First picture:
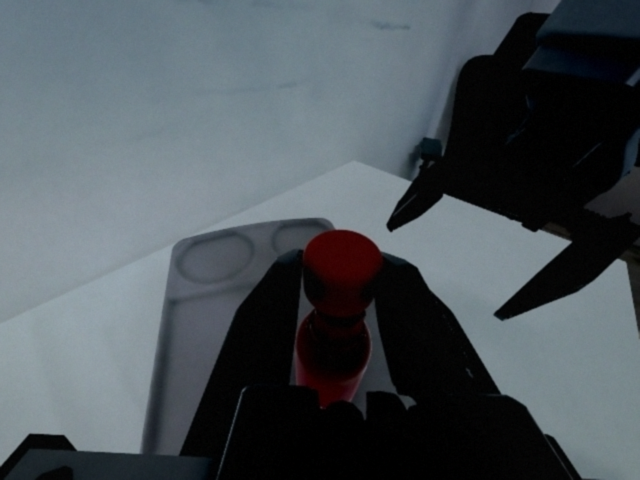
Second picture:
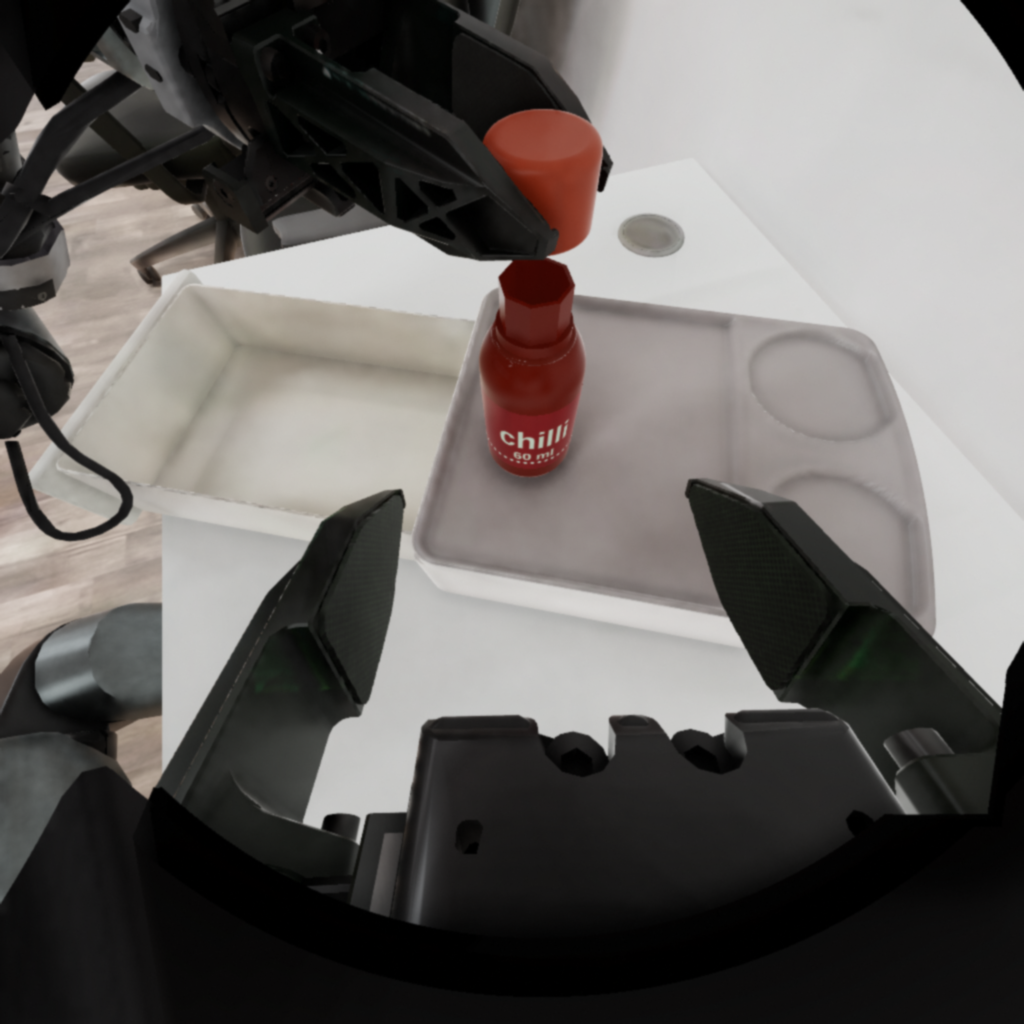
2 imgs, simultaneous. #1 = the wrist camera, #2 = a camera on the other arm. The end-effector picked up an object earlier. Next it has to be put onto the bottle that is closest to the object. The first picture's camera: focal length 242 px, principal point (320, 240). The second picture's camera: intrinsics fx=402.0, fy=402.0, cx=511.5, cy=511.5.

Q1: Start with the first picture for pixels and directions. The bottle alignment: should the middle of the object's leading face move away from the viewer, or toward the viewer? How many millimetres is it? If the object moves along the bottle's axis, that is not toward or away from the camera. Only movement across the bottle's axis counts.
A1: away, 2.1 mm
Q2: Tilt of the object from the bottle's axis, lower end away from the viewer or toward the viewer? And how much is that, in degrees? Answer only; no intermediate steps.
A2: away, 1 deg
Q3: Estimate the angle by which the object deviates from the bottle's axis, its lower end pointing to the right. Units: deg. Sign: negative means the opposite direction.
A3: 1
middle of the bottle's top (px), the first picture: (340, 304)
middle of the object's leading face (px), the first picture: (338, 285)
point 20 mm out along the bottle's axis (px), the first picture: (346, 276)
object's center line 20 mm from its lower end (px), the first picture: (343, 252)
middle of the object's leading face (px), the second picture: (538, 223)
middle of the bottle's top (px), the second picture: (536, 281)
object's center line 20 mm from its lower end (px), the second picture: (542, 136)
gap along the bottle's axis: 16.0 mm
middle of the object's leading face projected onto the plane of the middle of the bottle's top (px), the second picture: (536, 274)
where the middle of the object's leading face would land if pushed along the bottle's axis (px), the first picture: (335, 306)
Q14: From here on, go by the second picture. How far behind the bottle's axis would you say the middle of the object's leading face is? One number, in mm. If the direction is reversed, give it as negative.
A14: 3.1
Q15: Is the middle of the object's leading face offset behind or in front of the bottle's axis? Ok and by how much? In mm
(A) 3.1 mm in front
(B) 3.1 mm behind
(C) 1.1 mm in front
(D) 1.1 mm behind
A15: B
